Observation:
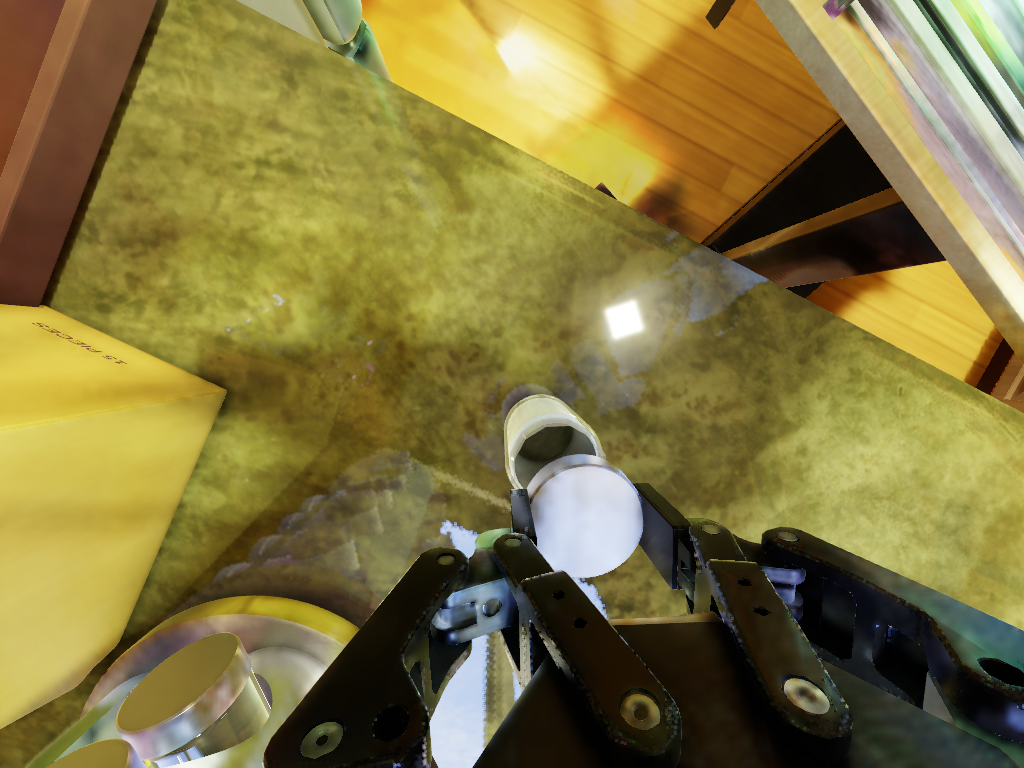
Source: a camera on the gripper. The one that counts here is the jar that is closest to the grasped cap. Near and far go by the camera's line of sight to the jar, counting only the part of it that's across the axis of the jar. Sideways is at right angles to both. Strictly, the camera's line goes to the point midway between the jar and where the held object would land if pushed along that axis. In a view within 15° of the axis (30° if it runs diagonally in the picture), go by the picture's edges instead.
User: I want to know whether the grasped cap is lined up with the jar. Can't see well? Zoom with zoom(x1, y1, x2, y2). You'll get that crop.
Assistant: zoom(440, 350, 720, 630)
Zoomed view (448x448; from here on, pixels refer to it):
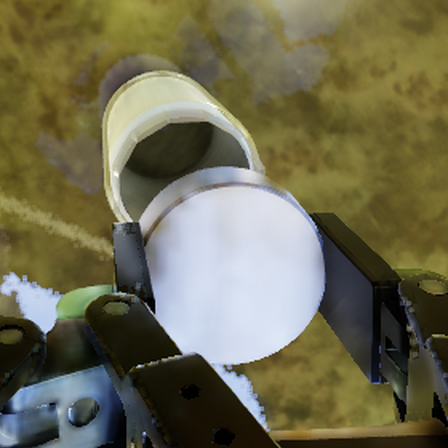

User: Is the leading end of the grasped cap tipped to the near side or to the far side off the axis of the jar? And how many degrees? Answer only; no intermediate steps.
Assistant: 0°

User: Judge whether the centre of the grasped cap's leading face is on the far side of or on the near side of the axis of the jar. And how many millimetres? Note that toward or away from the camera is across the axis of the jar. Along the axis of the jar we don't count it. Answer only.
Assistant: 17 mm to the far side

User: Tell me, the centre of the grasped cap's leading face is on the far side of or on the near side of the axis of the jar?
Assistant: Far side

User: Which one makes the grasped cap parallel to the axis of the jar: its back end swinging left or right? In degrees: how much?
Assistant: 0°
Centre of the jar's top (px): (189, 191)
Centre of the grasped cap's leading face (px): (221, 253)
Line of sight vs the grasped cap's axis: 25°
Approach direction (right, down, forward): [-0.04, -0.09, 0.99]
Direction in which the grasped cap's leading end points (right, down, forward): [-0.03, -0.09, 1.00]
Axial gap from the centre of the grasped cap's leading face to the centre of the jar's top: 3 mm
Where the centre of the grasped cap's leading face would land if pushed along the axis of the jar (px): (219, 249)
